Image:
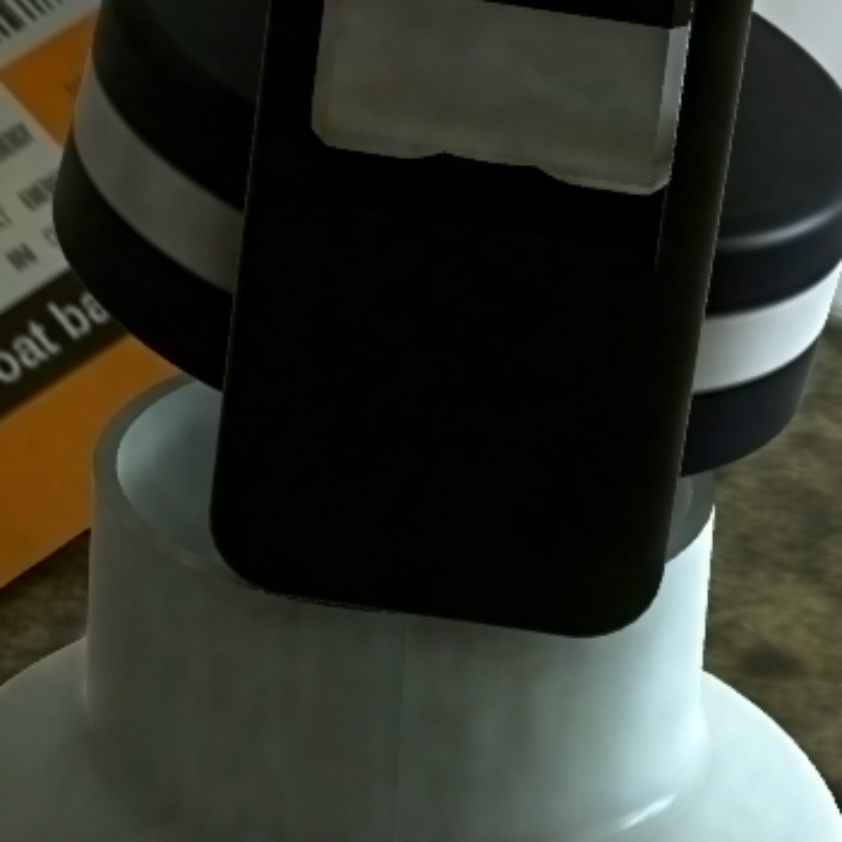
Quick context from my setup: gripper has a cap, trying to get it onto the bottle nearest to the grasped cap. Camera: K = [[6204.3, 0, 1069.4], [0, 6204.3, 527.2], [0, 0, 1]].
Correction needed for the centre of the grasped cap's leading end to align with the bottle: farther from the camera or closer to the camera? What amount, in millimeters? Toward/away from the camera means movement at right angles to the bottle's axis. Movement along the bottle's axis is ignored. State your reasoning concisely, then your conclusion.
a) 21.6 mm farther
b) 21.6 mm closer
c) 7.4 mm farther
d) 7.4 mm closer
Lower end at [431, 294], bottle at [406, 472]
Gap along the axis ≈ 6.6 mm
Pushed straight on, it lands at [424, 410]
Its miss has a component of 62.1 px farther from the camera
Scale that way ≈ 8.39 px/mm
Offset = 62.1 / 8.39 = 7.4 mm
Answer: d

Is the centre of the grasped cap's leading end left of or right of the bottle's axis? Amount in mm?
0.8 mm right

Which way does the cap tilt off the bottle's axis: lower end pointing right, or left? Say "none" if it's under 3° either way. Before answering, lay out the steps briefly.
Lower end at [431, 294]
10 mm back along its center line: [478, 123]
If it were straight, that would be at [441, 115]
The difference has a component of 37.1 px right
At about 19.75 px/mm, that's 37.1 / 19.75 = 1.9 mm
Its top leans asin(1.9 / 10) = 11° that way, so its lower end points left
Answer: left

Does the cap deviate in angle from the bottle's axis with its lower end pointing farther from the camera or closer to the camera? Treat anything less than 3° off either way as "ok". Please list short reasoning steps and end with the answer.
If it were straight, the cap would be seen about 66° from end-on
It's seen about 65° from end-on
Its top leans 66 - 65 = 1° closer to the camera, so its lower end points farther from the camera
Answer: ok
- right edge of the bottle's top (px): [716, 489]
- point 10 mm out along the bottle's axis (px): [416, 293]
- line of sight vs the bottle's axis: 64°
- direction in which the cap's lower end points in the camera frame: [-0.28, 0.86, 0.43]
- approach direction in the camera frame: [-0.10, 0.89, 0.44]
